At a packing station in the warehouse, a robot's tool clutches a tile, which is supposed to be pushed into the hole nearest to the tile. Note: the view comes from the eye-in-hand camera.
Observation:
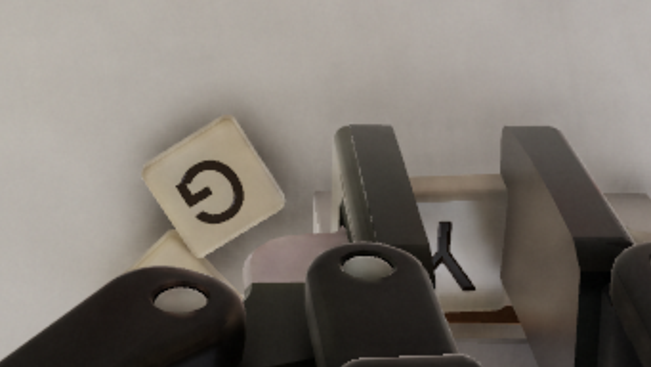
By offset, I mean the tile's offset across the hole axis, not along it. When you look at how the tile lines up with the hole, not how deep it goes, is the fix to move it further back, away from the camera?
Yes

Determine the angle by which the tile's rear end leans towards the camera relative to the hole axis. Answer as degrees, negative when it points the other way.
16

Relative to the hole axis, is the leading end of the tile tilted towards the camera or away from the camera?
Away

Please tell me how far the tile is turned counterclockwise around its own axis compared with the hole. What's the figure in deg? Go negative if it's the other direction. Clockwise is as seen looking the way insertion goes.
5

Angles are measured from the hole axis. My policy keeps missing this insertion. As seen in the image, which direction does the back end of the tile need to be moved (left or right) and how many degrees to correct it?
Left, 3 degrees

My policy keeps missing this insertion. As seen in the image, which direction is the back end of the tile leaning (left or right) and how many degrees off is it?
Right, 3 degrees
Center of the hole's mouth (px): x=463, y=313
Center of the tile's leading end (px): x=433, y=305
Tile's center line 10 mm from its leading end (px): x=437, y=243
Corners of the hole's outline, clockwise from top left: x=385, y=304, x=534, y=306, x=544, y=323, x=390, y=321
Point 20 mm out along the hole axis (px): x=466, y=170
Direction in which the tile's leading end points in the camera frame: [0.01, 0.92, 0.39]
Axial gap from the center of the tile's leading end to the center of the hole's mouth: 2 mm
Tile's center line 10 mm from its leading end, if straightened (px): x=434, y=233
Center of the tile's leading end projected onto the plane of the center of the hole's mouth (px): x=433, y=316
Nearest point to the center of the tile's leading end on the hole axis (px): x=463, y=302
